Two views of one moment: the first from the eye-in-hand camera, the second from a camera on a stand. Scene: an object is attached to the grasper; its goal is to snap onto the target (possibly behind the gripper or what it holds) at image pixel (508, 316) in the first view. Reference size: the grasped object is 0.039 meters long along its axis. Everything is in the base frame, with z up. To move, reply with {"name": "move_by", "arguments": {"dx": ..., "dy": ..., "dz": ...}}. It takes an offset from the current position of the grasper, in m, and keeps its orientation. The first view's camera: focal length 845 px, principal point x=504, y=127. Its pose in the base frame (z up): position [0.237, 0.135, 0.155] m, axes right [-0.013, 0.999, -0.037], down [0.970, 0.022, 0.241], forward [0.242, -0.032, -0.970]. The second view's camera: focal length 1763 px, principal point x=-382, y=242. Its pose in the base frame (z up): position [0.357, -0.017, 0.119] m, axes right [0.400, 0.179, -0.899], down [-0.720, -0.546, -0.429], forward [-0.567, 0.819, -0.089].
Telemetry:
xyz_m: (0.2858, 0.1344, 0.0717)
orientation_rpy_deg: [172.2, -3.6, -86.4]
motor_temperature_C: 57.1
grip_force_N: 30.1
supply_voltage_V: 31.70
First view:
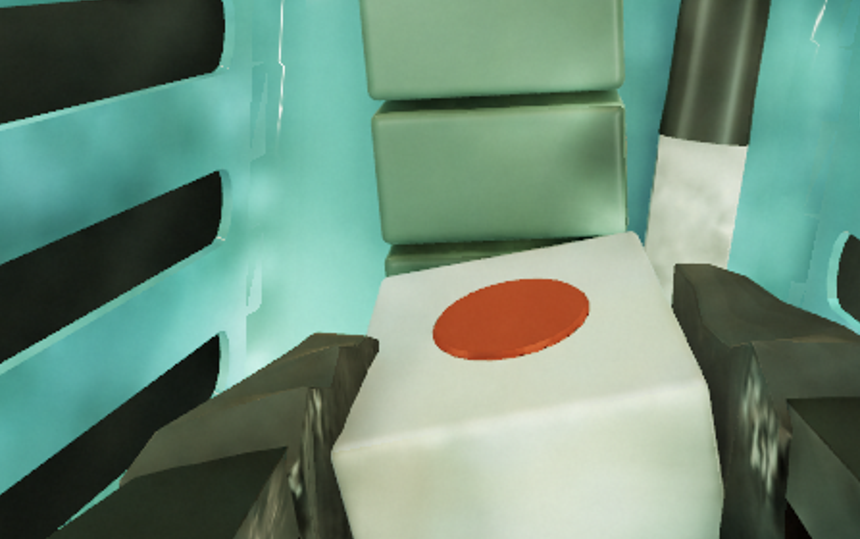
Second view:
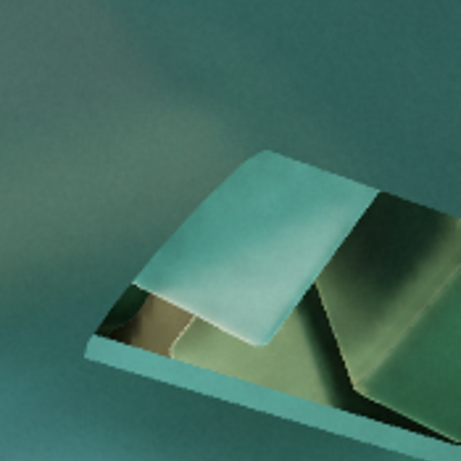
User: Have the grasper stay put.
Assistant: {"name": "move_by", "arguments": {"dx": 0.0000, "dy": 0.0000, "dz": 0.0000}}
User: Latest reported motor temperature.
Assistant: 57.1 C
